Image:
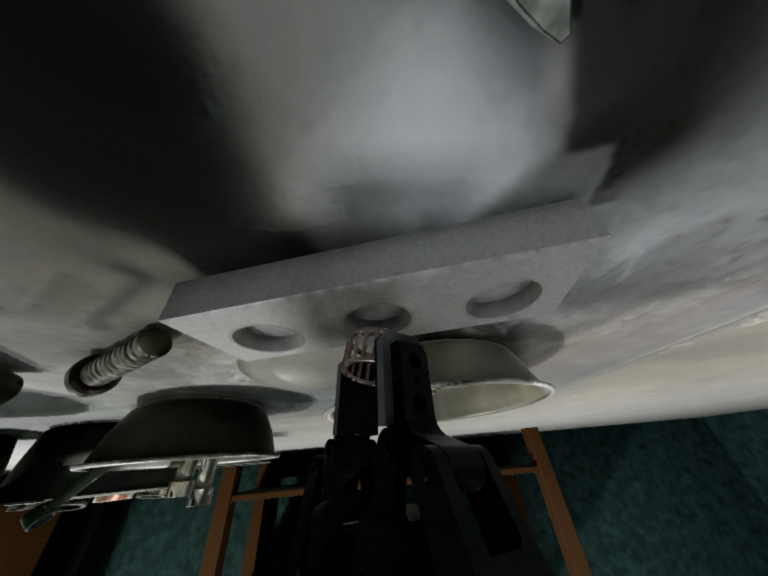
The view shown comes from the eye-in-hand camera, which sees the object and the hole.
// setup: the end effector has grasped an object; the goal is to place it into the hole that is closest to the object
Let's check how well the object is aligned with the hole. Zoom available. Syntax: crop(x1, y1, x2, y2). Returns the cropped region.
crop(310, 280, 450, 420)
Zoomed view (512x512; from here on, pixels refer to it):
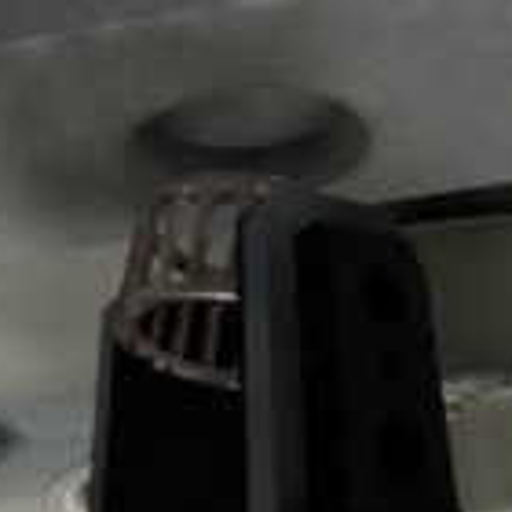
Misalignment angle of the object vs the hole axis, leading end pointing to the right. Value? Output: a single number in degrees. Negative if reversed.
+11
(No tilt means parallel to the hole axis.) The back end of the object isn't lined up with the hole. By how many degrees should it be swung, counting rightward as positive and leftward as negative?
+11°
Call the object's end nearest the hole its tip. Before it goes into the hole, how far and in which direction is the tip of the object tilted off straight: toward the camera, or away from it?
6° away from the camera
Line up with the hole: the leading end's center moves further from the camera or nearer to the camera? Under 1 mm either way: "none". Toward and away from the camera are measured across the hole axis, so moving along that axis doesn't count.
Nearer
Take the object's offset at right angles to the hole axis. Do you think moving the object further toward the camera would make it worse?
No
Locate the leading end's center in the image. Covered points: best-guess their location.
(250, 230)
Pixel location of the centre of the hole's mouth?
(248, 152)
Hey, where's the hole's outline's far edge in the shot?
(252, 203)
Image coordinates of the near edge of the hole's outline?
(244, 89)
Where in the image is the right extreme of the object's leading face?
(363, 241)
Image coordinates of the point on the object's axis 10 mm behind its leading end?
(241, 293)
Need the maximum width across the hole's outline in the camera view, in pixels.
248 px
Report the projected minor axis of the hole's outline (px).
114 px
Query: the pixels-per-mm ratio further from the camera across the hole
3.0
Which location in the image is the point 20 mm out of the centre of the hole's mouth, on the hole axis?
(257, 280)
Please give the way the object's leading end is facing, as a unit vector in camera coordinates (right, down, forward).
[0.12, -0.76, 0.64]
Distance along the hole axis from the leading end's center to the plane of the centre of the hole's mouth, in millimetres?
12 mm
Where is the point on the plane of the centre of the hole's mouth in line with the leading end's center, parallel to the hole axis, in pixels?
(245, 159)
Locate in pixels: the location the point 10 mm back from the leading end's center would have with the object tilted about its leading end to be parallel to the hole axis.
(255, 296)
